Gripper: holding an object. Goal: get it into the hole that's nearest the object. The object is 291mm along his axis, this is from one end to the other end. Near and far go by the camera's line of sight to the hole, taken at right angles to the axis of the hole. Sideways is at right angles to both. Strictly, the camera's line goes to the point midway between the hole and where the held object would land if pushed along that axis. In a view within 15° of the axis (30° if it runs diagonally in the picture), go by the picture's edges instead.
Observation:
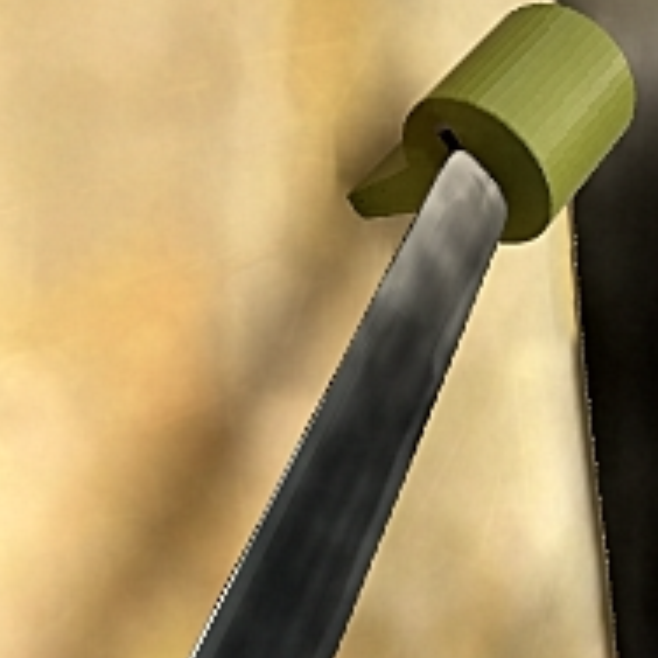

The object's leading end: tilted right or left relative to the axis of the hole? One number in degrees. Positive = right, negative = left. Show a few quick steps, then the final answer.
Leading end at (484, 172)
50 mm back along its center line: (413, 331)
If it were straight, that would be at (367, 303)
The difference has a component of 52.2 px right
At about 4.33 px/mm, that's 52.2 / 4.33 = 12.1 mm
Its tail end leans asin(12.1 / 50) = 14° that way, so its leading end points left
Answer: -14

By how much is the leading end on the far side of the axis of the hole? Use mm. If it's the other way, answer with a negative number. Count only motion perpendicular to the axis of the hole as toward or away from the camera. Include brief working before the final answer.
Leading end at (484, 172), hole at (474, 176)
Gap along the axis ≈ 3.1 mm
Pushed straight in, it lands at (490, 165)
Its miss has a component of 19.5 px to the near side
Scale that way ≈ 2.35 px/mm
Offset = 19.5 / 2.35 = 8.3 mm
Answer: -8.3

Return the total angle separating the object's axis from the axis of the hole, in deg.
14°
